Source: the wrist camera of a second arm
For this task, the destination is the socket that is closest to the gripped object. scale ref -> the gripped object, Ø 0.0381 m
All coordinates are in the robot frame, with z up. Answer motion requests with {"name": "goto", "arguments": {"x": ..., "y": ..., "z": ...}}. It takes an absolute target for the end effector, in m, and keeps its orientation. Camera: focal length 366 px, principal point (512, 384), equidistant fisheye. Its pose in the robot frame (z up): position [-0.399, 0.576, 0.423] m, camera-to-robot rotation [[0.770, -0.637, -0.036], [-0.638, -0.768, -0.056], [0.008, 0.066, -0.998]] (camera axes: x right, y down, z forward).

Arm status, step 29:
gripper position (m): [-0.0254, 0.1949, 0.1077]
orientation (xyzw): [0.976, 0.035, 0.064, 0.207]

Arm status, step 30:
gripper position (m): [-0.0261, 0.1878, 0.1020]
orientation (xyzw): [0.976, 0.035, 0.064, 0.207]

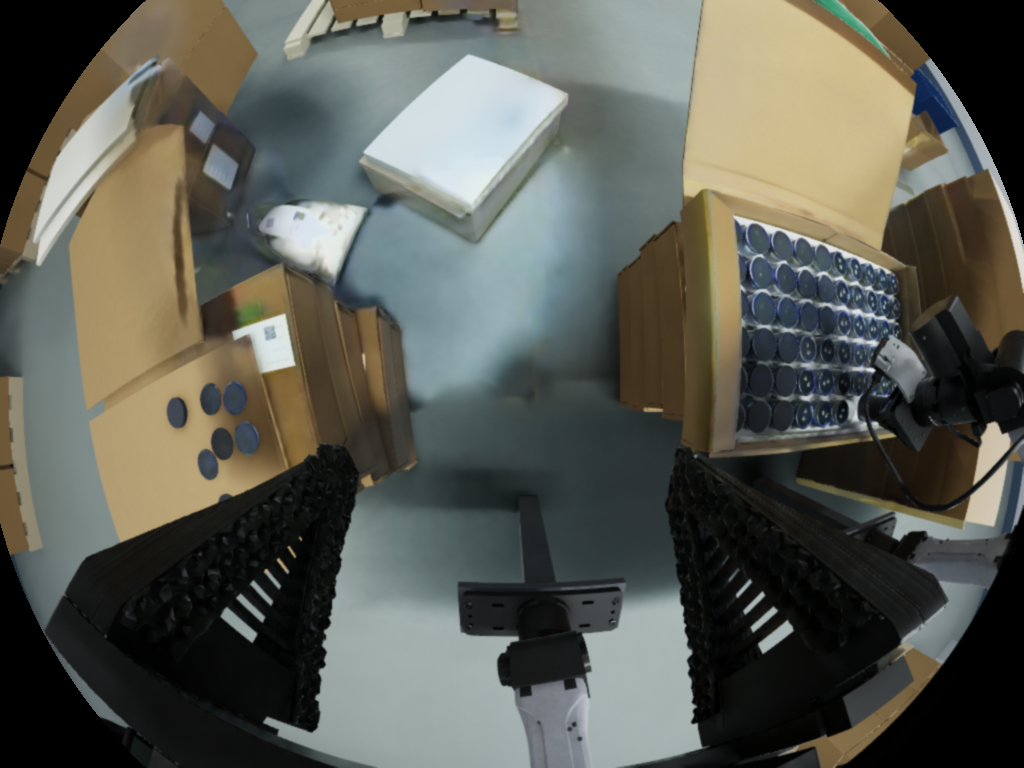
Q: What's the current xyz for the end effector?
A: [-0.0261, 0.1878, 0.1020]
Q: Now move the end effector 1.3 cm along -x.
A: {"name": "goto", "arguments": {"x": -0.0391, "y": 0.1878, "z": 0.1020}}
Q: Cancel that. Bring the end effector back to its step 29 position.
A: {"name": "goto", "arguments": {"x": -0.0254, "y": 0.1949, "z": 0.1077}}
